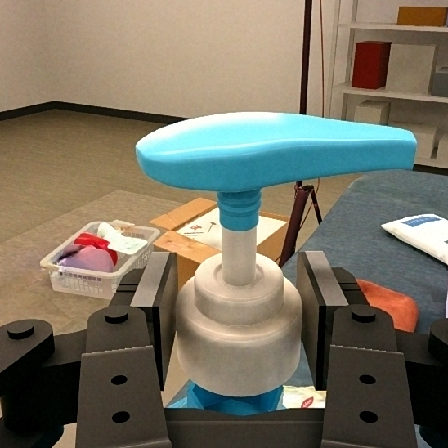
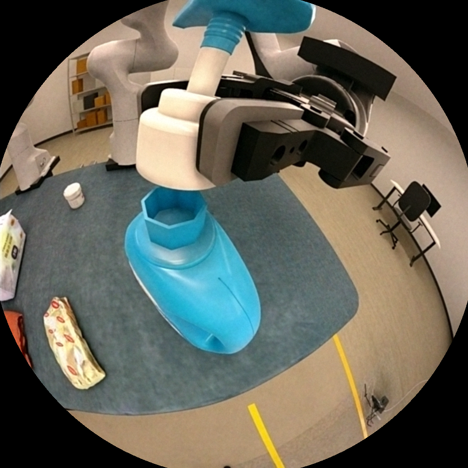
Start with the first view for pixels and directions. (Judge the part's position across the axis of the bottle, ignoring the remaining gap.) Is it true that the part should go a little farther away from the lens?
Yes
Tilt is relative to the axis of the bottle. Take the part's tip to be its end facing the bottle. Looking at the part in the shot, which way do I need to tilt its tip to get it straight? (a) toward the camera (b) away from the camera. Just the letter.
a
